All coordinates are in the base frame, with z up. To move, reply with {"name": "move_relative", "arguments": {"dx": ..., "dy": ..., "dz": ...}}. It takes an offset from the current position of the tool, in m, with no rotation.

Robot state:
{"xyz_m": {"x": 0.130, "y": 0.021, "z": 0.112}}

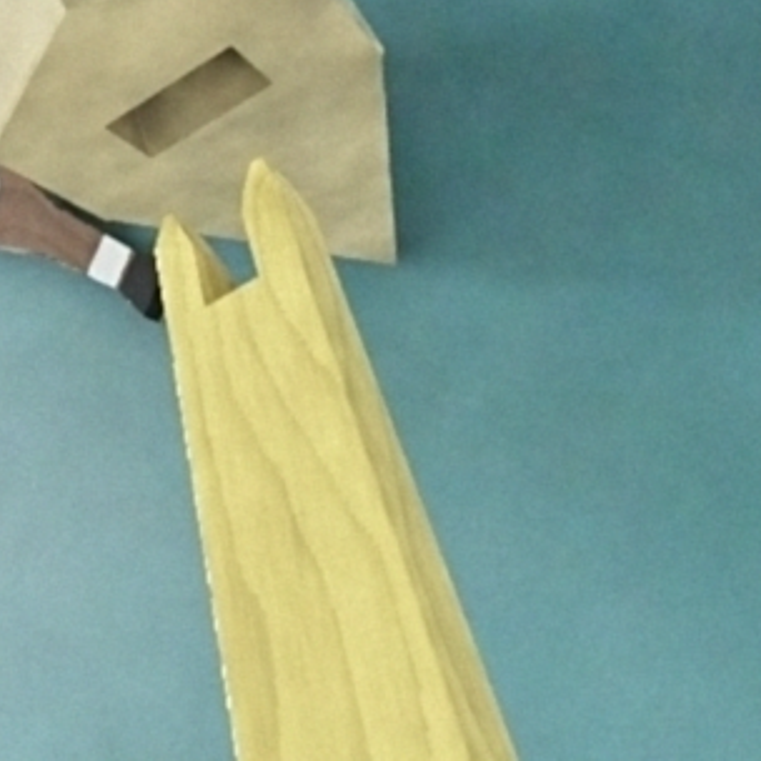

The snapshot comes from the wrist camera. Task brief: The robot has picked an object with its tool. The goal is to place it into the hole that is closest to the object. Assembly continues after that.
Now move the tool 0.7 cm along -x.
{"name": "move_relative", "arguments": {"dx": -0.007, "dy": 0.000, "dz": 0.000}}
